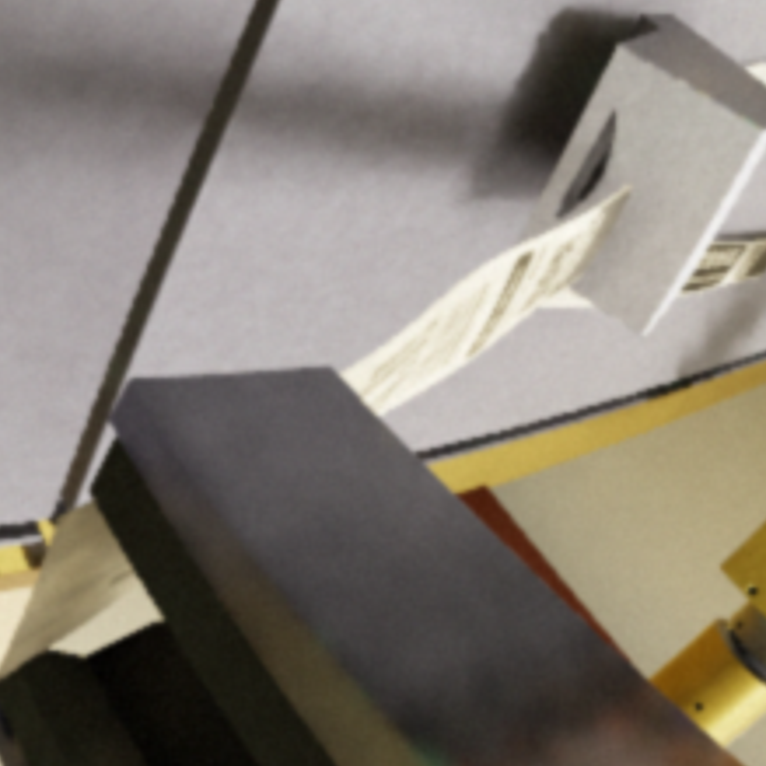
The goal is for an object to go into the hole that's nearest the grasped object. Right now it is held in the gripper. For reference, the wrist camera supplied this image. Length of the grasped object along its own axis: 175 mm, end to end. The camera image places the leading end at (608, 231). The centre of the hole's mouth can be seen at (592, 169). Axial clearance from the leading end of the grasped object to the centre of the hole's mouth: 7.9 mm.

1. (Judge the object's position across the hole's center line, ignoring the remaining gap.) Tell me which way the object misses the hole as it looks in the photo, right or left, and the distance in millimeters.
Right, 7.3 millimeters

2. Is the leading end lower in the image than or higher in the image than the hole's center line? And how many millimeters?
12.2 mm lower

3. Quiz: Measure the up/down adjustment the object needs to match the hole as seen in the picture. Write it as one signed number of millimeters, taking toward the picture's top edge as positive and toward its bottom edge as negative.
+12.2 mm

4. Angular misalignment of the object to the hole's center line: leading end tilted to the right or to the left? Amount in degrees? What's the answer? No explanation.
3° left

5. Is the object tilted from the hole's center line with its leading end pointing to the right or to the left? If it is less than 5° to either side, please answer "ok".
ok

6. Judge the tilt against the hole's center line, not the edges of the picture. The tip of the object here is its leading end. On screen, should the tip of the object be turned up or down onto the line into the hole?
up

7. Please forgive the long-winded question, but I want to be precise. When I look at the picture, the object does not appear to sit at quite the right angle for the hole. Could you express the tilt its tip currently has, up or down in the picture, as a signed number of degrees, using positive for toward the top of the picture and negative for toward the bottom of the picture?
-5°
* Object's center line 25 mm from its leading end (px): (577, 255)
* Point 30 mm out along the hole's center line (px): (545, 200)
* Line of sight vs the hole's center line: 23°
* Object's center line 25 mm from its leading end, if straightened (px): (570, 264)
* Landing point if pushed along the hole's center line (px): (619, 222)
